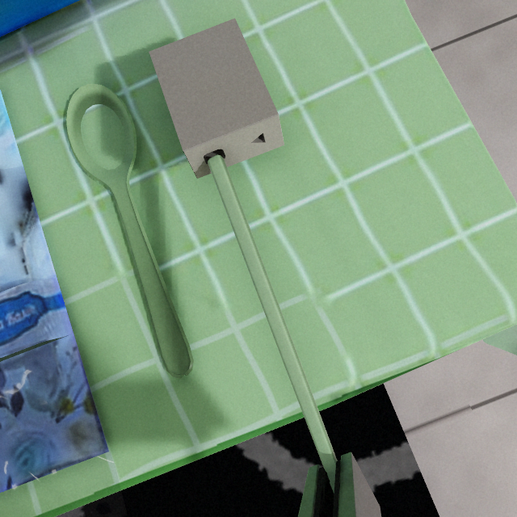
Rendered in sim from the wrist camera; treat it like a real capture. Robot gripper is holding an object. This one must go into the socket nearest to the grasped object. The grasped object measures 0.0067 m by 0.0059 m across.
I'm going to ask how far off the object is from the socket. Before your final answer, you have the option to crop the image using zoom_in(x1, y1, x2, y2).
zoom_in(180, 130, 280, 230)
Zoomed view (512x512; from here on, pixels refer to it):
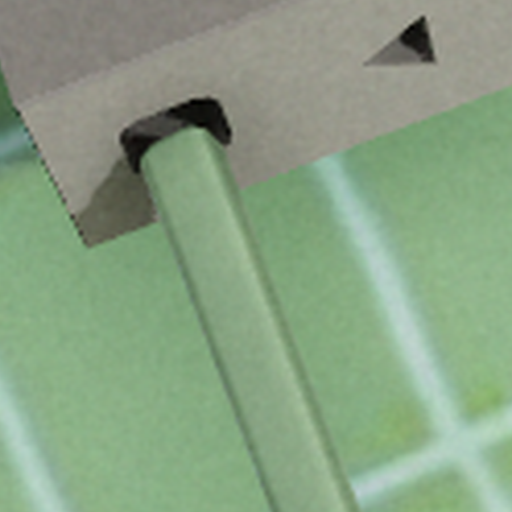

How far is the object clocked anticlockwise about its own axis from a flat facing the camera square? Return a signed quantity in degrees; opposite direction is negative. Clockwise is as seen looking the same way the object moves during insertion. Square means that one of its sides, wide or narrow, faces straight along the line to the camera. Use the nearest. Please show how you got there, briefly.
Across its leading end, its midline runs from (144, 165) to (211, 128)
Square to the camera, that would run from (141, 160) to (214, 133)
So it's rolled about 14° anticlockwise
Answer: 14

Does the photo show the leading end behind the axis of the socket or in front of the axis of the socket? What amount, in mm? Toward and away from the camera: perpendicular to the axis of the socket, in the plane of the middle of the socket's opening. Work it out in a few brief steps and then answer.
Leading end at (178, 147), socket at (176, 137)
Gap along the axis ≈ 1.2 mm
Pushed straight in, it lands at (174, 135)
Its miss has a component of 2.0 px toward the viewer
Scale that way ≈ 6.91 px/mm
Offset = 2.0 / 6.91 = 0.3 mm
Answer: In front, 0.3 mm

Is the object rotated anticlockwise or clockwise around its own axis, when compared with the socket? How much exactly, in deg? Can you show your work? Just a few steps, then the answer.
Across its leading end, its midline runs from (144, 165) to (211, 128)
Matched to the socket, that would run from (142, 161) to (214, 132)
So it's rolled about 13° anticlockwise
Answer: Anticlockwise, 13°

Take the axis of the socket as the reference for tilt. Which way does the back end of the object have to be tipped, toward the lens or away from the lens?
Toward the lens

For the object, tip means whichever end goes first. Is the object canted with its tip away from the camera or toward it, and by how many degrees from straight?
Tip toward the camera, 4°
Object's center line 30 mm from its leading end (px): (290, 443)
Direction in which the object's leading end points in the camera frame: [-0.34, -0.88, 0.35]
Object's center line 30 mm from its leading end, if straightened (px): (285, 434)
